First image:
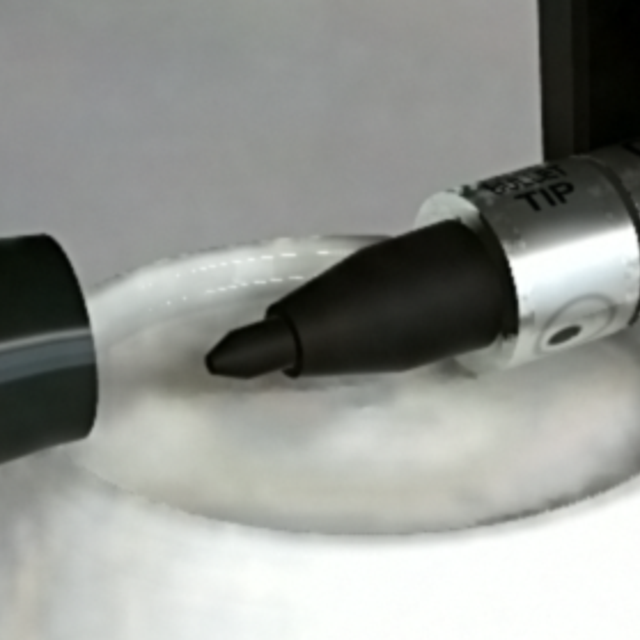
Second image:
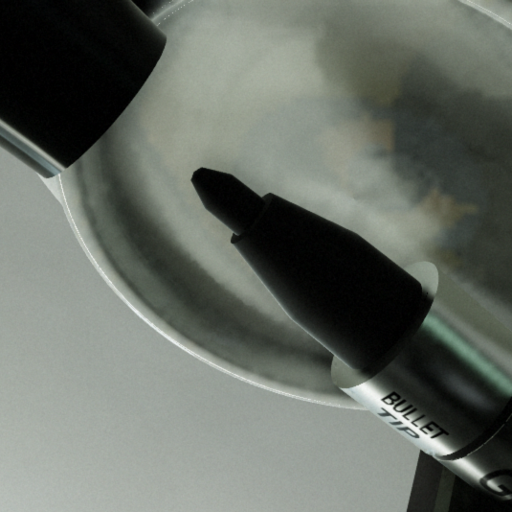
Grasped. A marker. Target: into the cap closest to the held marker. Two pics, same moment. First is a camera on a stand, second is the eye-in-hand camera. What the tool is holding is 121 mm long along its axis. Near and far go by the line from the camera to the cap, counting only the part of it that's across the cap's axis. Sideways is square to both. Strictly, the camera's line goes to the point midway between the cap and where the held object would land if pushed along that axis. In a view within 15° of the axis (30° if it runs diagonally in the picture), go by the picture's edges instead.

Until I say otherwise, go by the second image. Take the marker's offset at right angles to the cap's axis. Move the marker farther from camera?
No
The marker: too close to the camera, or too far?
Too far
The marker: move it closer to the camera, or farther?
Closer
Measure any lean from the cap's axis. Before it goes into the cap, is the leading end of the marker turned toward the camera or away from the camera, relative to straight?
away
